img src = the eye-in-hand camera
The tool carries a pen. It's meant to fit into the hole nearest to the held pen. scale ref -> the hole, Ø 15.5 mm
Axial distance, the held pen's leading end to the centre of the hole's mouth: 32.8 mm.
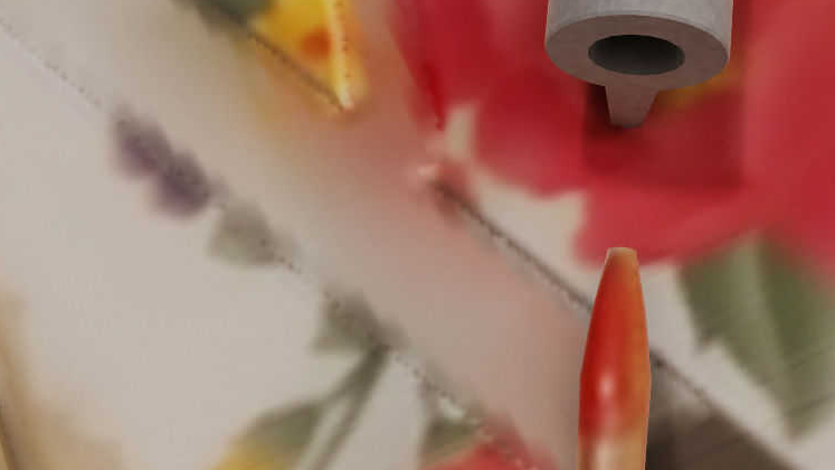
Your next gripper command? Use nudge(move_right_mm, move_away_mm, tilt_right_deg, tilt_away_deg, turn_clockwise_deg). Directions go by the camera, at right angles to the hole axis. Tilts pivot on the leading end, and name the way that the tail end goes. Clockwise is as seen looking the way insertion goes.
nudge(0.0, 2.7, -1, 2, 0)
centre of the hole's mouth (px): x=636, y=55
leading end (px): x=622, y=251
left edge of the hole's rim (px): x=587, y=52
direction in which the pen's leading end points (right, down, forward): [0.06, -0.97, 0.23]
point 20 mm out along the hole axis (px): x=627, y=175
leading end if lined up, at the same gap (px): x=621, y=255
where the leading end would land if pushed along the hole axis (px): x=637, y=48
